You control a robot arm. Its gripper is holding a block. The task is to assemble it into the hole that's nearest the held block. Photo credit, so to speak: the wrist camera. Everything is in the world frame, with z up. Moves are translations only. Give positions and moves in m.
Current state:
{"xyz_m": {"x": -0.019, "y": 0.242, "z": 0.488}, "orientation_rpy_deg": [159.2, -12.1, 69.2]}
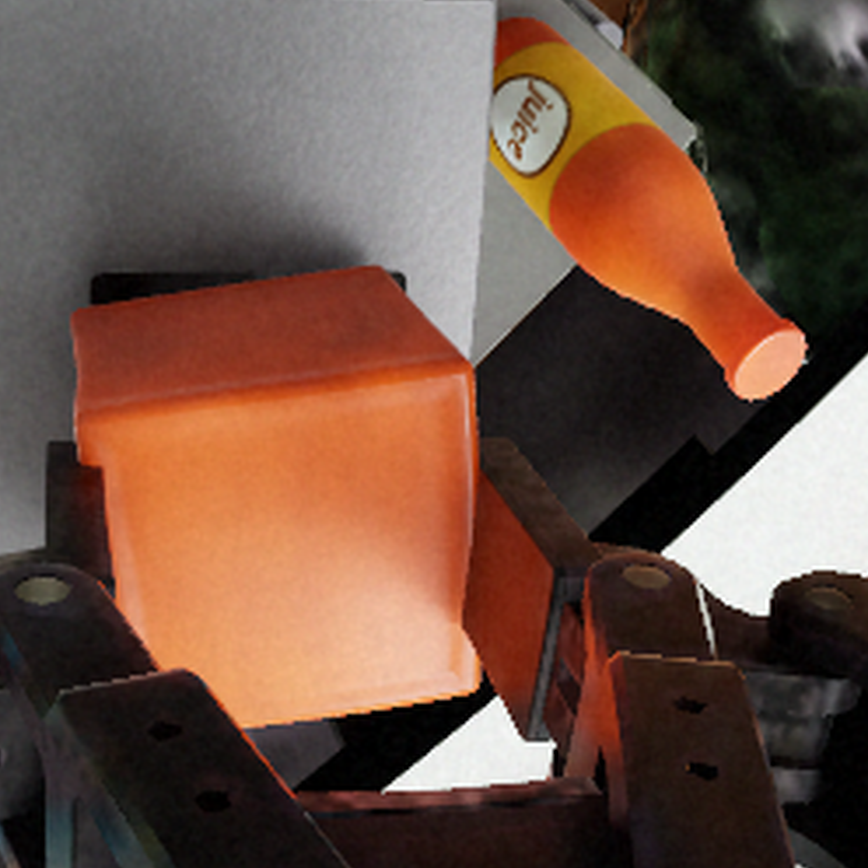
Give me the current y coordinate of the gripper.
0.242
